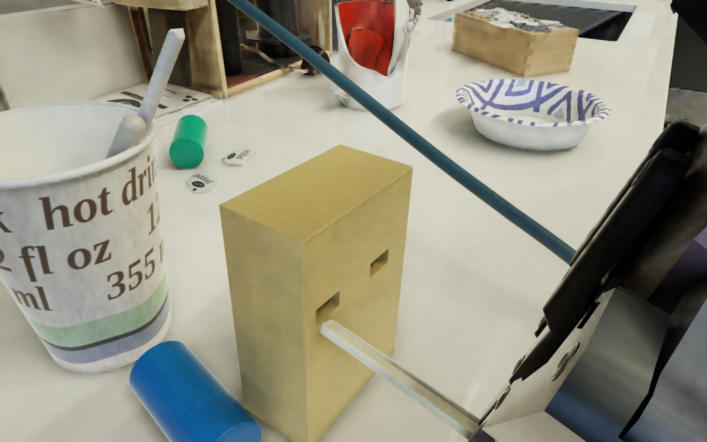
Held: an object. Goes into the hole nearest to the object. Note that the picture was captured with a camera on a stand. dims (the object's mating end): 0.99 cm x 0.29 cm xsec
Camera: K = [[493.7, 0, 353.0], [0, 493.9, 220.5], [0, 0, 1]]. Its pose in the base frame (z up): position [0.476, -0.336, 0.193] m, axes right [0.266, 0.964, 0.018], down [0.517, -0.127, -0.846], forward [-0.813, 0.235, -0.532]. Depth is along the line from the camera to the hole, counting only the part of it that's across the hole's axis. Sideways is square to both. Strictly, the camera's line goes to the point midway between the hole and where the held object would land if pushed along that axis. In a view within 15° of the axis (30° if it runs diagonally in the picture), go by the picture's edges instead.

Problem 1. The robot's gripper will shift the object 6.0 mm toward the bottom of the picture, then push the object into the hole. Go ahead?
Not yet. That move goes the wrong way. Swing the object's rear end 7° toward the top of the picture and 8° to the near side, pivoting on its leading end. Roll it 25° counterclockwise, as seen from its rear end. Shift the object 6.0 mm toward the top of the picture. Then guide it straight in.
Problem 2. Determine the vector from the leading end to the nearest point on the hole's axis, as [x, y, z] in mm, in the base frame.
[-2.8, 3.5, 4.0]
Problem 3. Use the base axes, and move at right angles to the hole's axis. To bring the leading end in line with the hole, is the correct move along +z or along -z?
+z
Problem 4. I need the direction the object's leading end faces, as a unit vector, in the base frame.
[-0.76, -0.63, 0.19]
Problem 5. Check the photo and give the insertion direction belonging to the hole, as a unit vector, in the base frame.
[-0.77, -0.64, 0.00]
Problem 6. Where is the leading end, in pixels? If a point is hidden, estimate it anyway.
[324, 324]
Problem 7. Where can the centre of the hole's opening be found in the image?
[328, 307]
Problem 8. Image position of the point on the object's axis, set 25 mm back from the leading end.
[380, 363]
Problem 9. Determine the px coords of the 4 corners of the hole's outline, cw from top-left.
[315, 310], [339, 290], [339, 305], [316, 325]
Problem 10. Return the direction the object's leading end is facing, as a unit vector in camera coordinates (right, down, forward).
[-0.80, -0.47, 0.37]
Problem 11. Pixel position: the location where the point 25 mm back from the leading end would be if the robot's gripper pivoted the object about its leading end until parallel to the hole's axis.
[382, 355]
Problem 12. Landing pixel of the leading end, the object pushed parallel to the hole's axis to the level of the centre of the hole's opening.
[320, 322]
